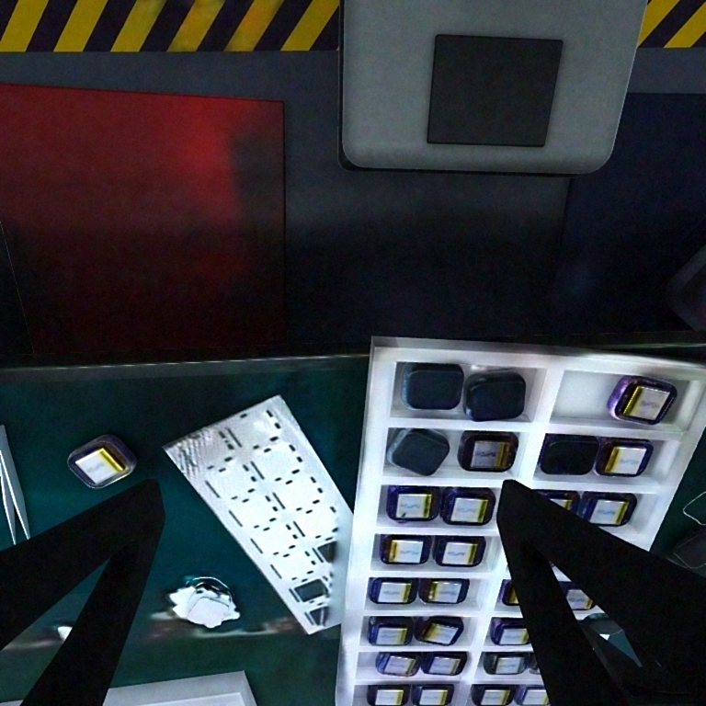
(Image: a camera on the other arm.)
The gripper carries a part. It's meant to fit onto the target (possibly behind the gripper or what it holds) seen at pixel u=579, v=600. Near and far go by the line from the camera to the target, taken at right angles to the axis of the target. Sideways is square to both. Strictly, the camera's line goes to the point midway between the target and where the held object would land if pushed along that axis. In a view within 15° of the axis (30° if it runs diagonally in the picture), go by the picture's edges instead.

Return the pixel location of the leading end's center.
[603, 622]
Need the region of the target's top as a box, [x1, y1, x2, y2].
[562, 590, 597, 609]
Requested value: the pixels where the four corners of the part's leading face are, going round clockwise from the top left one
[570, 630], [591, 611], [637, 614], [614, 632]
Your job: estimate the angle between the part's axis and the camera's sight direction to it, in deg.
72°
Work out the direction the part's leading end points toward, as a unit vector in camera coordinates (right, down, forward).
[-0.03, -0.59, 0.80]
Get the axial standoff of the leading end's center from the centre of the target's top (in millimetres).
27.4 mm
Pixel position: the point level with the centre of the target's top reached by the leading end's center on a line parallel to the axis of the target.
[586, 595]
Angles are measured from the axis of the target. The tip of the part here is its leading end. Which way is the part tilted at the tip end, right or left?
Right
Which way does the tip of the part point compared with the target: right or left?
Right
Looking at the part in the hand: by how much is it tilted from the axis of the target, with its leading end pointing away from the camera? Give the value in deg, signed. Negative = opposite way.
-11
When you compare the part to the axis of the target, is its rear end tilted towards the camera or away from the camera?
Away
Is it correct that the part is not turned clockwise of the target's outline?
No
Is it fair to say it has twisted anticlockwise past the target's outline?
No
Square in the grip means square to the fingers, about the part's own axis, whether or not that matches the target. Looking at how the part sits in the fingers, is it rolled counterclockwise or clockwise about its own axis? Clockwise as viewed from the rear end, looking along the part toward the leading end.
Clockwise
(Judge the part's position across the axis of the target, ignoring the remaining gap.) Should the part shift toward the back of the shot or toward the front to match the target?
Toward the back
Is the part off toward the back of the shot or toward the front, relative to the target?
Toward the front
